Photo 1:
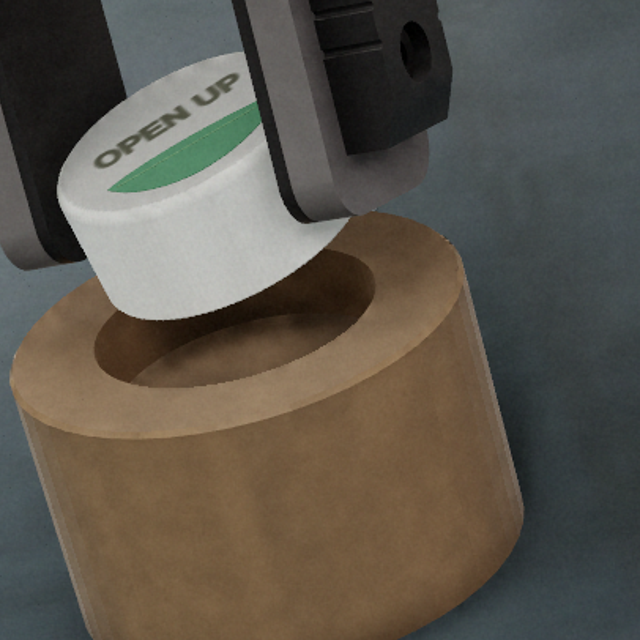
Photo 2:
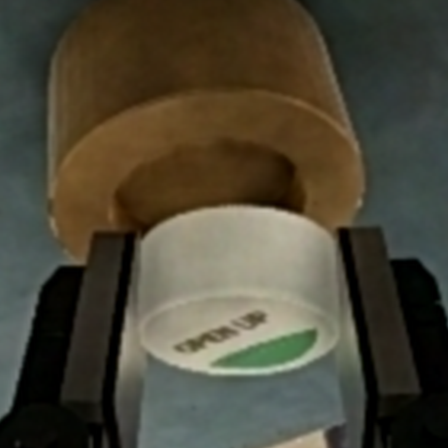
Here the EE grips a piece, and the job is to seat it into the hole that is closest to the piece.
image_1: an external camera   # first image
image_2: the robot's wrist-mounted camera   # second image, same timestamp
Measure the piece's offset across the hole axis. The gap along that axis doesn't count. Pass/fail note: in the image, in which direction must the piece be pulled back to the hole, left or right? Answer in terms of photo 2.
Left
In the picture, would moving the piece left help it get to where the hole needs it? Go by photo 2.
Yes
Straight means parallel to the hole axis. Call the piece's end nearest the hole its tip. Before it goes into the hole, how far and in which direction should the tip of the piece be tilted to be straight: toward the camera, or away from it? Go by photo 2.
8° away from the camera
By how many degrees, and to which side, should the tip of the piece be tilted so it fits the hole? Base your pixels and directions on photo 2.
9° to the left
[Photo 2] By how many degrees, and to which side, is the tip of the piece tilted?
9° to the right
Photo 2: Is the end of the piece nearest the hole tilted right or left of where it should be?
right
